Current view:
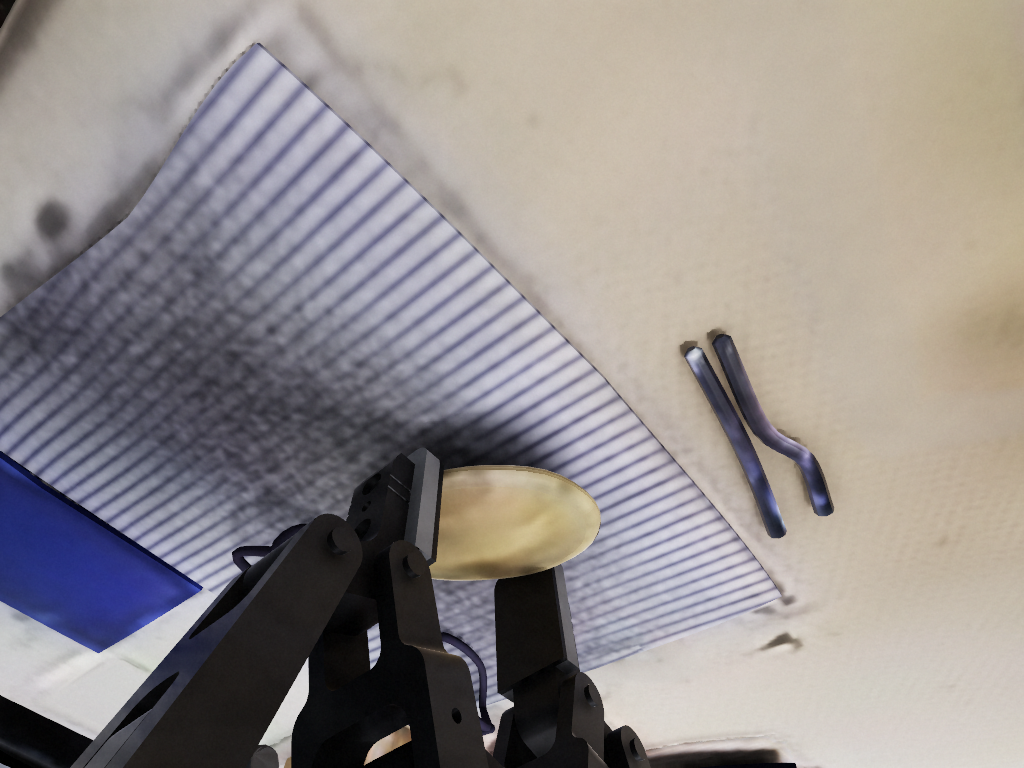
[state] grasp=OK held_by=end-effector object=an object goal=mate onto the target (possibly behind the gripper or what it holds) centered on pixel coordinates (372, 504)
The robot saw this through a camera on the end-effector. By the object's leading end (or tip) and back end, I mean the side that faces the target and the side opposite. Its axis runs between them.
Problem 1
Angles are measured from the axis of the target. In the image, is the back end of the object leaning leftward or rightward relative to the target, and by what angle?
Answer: Leftward, 3°
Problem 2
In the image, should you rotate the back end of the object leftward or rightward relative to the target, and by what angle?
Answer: Rightward, 3°
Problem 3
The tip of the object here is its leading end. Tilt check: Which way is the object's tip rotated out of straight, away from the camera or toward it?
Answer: The tip is rotated 9° toward the camera.
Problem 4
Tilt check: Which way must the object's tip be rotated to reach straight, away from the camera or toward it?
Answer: The tip must be rotated 9° away from the camera.
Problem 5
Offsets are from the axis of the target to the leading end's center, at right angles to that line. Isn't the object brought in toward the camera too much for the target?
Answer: Yes
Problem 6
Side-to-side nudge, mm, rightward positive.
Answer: -32.0 mm
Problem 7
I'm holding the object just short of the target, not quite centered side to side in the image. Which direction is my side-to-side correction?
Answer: Leftward.
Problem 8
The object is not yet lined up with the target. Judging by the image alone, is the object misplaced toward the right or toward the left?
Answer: Toward the right
